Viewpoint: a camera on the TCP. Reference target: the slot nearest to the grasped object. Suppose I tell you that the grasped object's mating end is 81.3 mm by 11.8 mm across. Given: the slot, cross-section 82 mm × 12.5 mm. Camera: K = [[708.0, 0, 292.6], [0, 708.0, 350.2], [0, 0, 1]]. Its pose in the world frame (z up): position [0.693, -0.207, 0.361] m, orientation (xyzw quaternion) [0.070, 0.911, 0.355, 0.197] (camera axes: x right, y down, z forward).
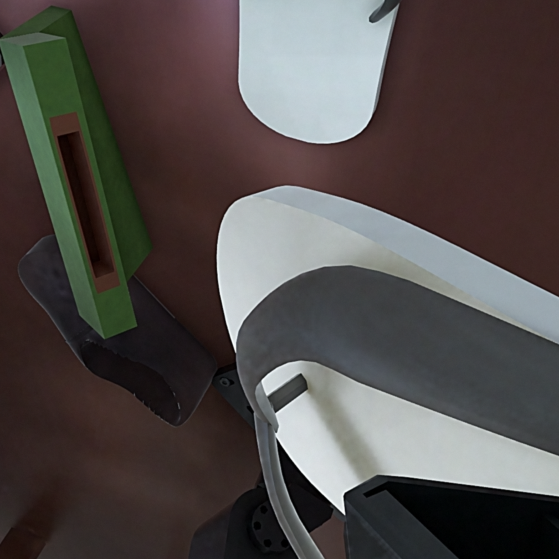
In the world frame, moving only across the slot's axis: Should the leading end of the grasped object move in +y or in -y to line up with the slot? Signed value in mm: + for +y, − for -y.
11.4

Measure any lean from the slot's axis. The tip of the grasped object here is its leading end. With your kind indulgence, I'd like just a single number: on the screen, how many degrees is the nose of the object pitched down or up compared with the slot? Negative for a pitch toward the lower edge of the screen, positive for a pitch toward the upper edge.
-6°

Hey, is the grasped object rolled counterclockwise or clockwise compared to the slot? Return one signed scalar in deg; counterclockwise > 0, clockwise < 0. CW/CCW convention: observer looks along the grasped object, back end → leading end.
1

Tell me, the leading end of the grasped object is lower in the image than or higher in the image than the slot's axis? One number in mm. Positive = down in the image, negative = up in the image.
-8.6

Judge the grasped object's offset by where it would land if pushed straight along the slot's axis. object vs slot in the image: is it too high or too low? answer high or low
high

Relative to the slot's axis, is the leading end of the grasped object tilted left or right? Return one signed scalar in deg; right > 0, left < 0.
5

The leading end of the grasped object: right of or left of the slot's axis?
Left

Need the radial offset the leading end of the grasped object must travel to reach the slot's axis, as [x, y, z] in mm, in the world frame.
[-3.6, 11.4, -5.4]

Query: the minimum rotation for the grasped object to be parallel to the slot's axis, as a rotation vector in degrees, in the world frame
[-4, -3, -6]

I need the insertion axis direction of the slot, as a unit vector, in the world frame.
[0.83, 0.00, -0.56]
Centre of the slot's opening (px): [87, 208]
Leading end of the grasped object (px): [237, 306]
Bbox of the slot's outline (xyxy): [56, 130, 115, 278]
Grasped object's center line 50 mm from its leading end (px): [309, 350]
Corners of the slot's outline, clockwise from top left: [56, 136], [79, 130], [115, 271], [95, 278]
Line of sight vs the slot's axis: 25°
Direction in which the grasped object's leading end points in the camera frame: [-0.51, -0.32, 0.80]
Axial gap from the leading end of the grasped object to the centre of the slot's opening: 173.4 mm
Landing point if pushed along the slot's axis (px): [67, 195]
